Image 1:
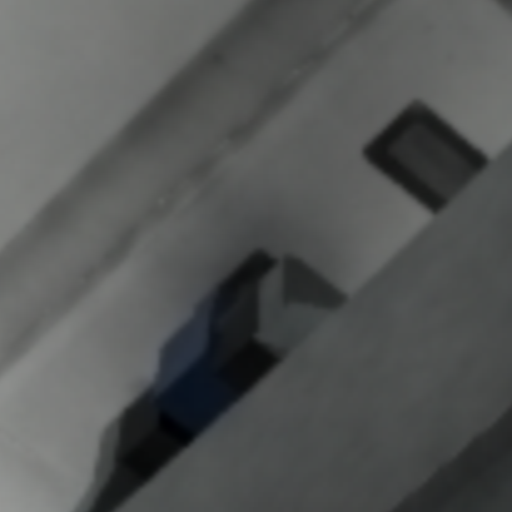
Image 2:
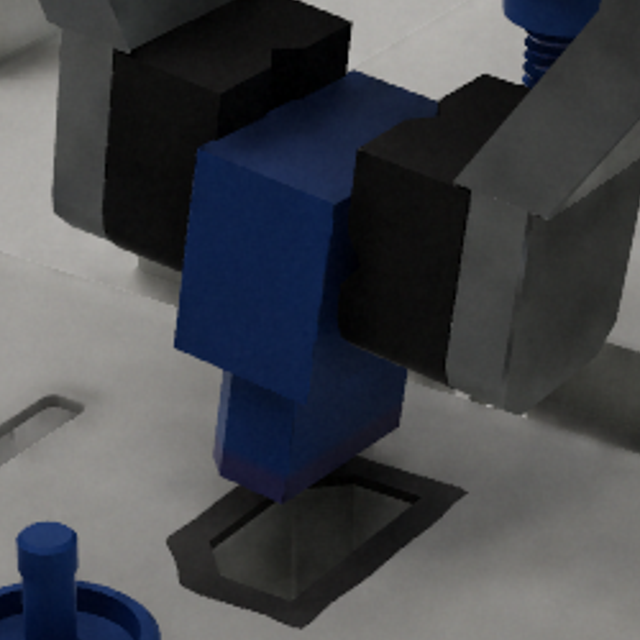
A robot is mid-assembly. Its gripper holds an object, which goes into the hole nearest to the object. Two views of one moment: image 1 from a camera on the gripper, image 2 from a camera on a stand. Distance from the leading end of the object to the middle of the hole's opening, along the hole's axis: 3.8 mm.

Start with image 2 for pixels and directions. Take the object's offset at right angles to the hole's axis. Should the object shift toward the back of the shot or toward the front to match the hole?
Toward the front
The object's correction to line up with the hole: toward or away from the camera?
Toward
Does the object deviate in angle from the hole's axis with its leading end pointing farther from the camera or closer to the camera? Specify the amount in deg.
0°
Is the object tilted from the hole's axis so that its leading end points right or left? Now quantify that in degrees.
7° left
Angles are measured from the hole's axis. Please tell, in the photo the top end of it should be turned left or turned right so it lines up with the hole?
left
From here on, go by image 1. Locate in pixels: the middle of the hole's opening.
(283, 319)
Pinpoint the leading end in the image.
(243, 329)
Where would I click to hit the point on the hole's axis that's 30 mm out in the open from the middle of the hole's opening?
(275, 439)
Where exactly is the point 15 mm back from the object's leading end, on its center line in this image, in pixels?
(239, 378)
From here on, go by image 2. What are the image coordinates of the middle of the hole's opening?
(304, 529)
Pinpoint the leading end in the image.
(300, 445)
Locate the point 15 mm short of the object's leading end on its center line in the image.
(324, 275)
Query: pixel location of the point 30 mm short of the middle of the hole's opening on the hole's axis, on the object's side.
(307, 173)
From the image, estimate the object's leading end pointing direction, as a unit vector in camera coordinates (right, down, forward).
[-0.12, 0.85, 0.52]
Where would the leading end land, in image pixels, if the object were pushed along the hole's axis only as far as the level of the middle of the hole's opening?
(300, 488)
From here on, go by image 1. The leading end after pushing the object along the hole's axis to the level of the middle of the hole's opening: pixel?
(245, 315)
